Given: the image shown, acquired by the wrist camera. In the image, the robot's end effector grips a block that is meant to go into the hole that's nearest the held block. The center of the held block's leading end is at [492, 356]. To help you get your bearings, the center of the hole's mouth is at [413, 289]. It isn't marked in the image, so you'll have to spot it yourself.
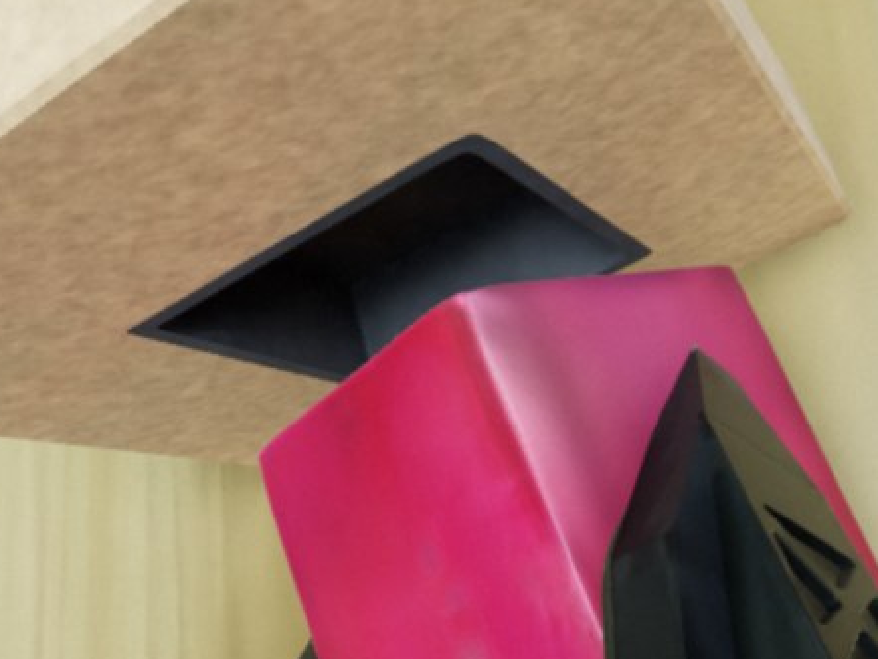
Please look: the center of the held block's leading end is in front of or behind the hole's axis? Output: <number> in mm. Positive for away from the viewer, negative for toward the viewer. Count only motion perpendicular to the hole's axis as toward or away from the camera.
-3.2

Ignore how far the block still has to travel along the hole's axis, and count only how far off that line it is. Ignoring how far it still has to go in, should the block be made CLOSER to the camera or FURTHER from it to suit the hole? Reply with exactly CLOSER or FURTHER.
FURTHER

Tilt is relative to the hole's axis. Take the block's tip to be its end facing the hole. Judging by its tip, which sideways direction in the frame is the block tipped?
Left

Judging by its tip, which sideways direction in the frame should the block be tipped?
Right

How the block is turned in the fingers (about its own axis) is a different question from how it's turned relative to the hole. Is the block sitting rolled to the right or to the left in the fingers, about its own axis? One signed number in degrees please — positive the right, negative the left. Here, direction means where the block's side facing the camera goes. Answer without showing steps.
-7

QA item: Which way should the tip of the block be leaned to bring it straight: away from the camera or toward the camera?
The tip should be leaned 5° away from the camera.

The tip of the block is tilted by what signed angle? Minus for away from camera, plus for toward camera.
+5°

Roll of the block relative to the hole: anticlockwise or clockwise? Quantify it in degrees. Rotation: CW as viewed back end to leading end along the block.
anticlockwise, 22°

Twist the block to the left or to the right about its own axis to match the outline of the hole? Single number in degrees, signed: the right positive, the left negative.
22

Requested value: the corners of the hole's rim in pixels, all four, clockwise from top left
[153, 328], [470, 145], [632, 256], [375, 383]

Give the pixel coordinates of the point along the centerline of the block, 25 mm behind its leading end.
[582, 580]

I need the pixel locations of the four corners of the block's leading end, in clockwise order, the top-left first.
[249, 453], [460, 280], [733, 260], [512, 403]

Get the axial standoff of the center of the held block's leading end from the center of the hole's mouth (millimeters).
11.6 mm

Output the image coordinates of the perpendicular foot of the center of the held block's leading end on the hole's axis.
[440, 382]

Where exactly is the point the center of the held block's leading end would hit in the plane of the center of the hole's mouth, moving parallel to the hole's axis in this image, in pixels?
[462, 262]
